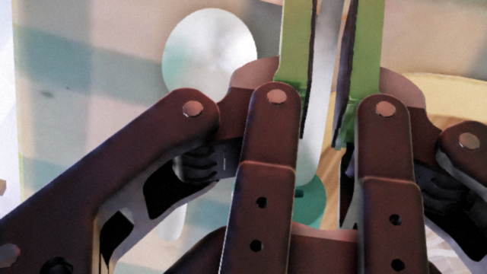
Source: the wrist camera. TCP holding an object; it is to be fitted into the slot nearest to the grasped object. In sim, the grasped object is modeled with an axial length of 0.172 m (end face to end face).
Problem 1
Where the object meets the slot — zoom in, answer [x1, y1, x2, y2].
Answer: [210, 70, 340, 200]
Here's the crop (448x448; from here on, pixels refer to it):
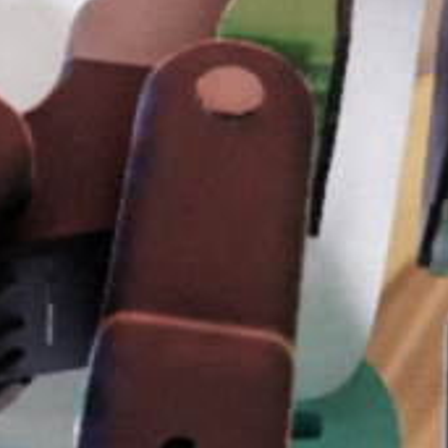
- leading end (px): (287, 396)
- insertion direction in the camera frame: [-0.06, 0.69, 0.72]
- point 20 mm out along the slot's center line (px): (260, 308)
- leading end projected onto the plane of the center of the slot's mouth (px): (286, 402)
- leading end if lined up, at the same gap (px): (241, 414)
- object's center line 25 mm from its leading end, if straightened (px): (316, 253)
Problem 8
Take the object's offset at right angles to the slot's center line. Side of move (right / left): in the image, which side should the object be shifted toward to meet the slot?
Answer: Left
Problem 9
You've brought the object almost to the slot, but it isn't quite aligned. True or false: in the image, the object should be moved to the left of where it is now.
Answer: True
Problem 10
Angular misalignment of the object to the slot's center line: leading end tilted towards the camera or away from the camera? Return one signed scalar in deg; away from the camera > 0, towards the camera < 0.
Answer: 5
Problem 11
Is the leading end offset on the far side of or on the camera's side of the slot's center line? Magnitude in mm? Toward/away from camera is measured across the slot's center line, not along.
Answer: 4.1 mm to the far side
